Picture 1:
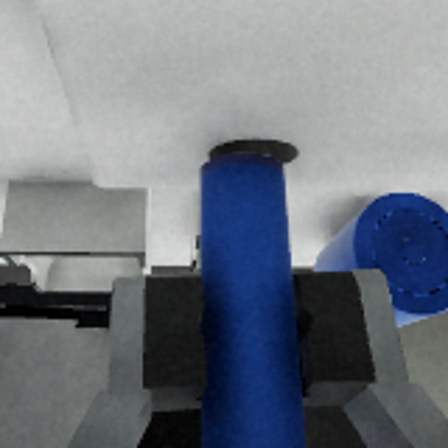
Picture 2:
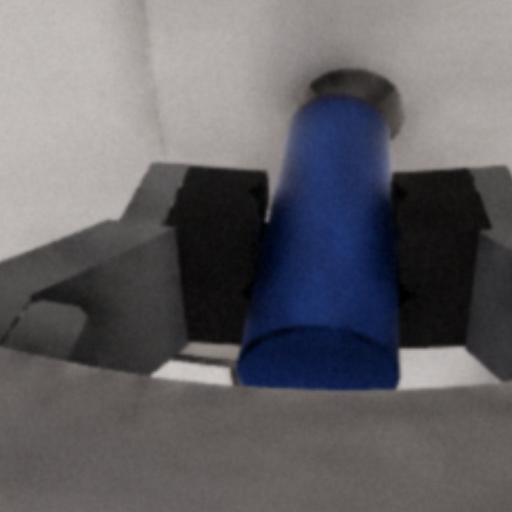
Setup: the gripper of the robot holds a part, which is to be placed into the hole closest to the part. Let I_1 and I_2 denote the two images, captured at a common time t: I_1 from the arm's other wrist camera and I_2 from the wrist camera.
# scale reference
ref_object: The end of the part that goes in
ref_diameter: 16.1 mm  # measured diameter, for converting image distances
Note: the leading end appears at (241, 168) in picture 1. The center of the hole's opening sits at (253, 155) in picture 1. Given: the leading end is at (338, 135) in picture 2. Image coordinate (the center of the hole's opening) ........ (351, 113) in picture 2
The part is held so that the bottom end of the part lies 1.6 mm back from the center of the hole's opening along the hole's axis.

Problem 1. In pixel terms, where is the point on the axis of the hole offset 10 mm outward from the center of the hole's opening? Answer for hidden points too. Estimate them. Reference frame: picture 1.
(255, 208)
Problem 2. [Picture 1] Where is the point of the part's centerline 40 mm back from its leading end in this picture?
(253, 408)
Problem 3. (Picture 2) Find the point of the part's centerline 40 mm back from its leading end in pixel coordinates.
(325, 311)
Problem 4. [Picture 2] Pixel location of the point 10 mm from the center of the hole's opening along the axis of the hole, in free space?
(349, 151)
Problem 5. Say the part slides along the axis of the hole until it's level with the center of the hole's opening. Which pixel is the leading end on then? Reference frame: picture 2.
(339, 130)
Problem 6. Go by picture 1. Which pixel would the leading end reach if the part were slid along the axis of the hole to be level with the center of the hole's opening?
(241, 160)
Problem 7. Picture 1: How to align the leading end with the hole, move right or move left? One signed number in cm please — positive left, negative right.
-0.23
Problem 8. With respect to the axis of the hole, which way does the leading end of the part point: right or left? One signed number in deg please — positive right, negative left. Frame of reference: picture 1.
-1
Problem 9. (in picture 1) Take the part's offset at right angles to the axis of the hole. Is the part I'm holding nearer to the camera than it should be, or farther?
It's farther than it should be.
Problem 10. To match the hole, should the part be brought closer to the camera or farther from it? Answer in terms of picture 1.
Closer
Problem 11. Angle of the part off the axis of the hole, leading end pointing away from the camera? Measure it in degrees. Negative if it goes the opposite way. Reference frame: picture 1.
5
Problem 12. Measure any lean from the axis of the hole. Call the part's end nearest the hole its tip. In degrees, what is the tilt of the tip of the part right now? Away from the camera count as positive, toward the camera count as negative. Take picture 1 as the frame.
+5°
